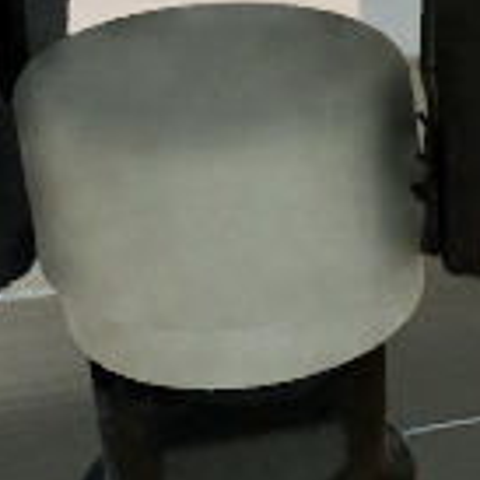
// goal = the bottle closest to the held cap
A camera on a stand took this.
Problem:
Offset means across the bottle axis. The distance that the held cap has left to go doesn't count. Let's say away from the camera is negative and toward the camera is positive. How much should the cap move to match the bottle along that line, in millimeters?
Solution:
+1.2 mm
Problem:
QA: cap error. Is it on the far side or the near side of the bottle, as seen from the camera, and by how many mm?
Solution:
Far side, 1.2 mm
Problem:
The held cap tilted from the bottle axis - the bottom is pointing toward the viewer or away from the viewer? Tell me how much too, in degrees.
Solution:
away, 1°
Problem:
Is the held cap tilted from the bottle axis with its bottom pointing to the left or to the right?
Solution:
right
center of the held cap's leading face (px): (252,293)
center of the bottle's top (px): (241,336)
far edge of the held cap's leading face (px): (245,215)
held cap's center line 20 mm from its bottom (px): (217,75)
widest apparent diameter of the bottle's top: 299 px
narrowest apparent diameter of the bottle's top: 147 px
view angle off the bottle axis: 58°
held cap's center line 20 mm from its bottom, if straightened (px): (235,73)
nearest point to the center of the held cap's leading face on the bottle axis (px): (238,301)
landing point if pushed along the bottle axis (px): (254,328)
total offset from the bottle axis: 1.7 mm
